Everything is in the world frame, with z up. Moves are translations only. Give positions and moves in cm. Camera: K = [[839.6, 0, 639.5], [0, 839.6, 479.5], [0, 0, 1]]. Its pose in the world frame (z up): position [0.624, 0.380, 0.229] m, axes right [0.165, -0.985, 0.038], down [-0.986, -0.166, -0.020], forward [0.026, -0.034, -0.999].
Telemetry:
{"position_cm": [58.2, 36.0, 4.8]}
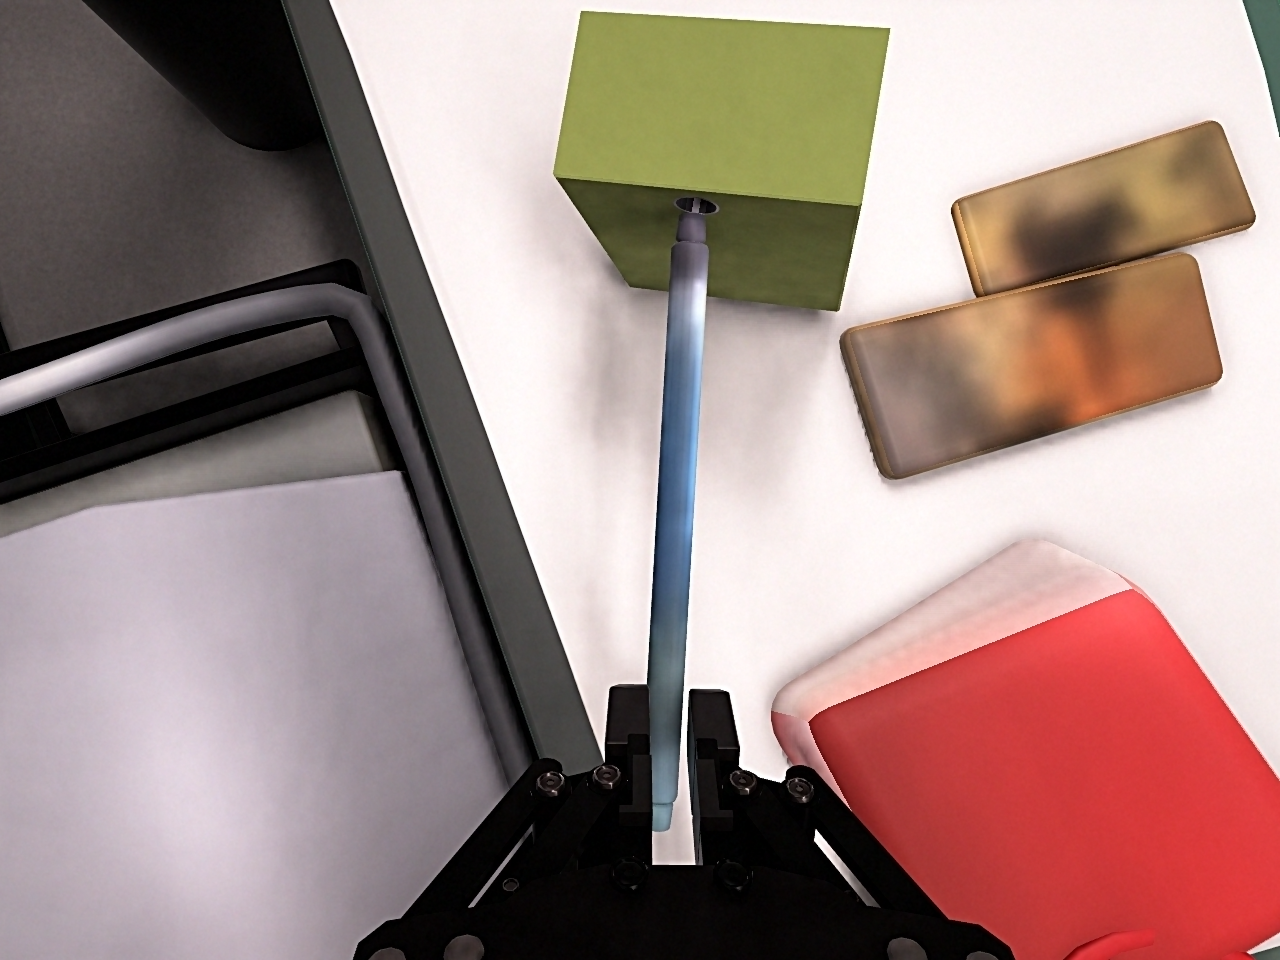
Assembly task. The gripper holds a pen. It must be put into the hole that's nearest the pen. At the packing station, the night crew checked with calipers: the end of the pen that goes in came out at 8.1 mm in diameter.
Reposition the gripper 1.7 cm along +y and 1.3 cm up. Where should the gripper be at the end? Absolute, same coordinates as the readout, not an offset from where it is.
[58.2, 37.7, 6.1]
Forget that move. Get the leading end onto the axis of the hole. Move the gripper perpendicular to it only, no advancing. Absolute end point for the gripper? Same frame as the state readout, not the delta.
[58.2, 36.0, 4.8]
